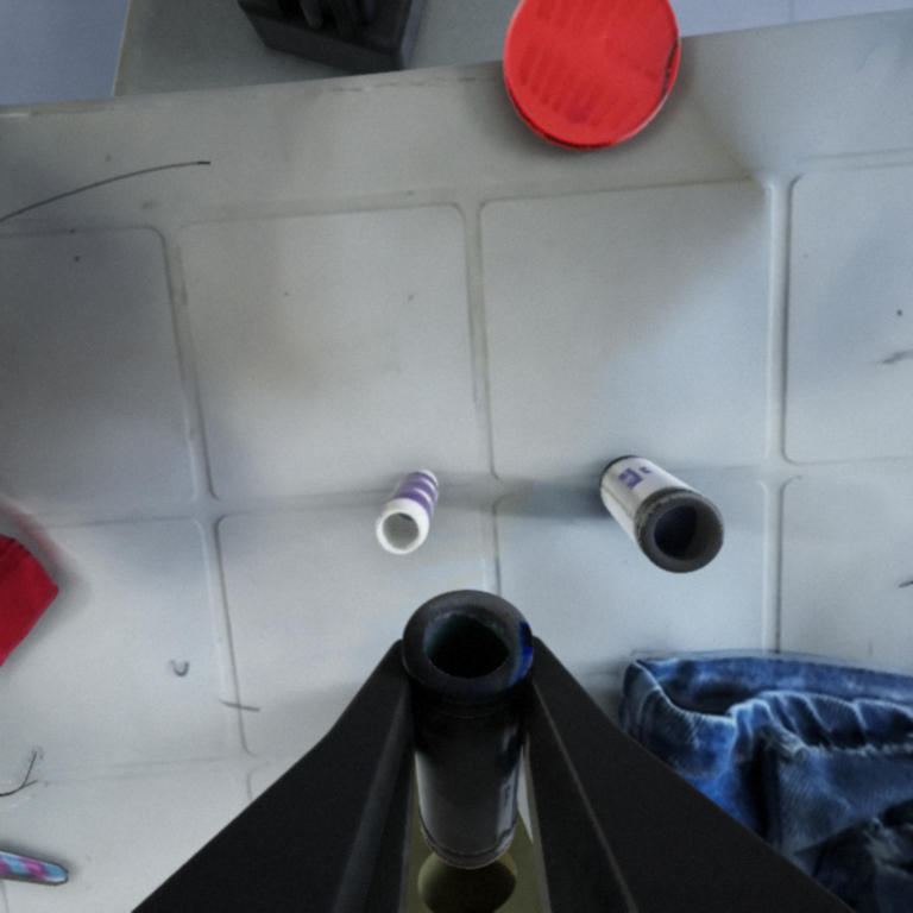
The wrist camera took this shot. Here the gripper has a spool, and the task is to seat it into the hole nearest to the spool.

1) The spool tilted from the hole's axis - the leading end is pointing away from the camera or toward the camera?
away

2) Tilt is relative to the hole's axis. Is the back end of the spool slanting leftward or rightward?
It slants rightward.

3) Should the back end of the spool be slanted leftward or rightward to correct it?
It should be slanted leftward.
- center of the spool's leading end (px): (468, 814)
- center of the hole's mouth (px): (467, 876)
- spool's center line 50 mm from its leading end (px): (467, 666)
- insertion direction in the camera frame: [0.11, 0.98, 0.16]
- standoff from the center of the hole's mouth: 13.7 mm
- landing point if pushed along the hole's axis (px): (475, 873)
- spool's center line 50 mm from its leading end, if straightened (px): (440, 582)
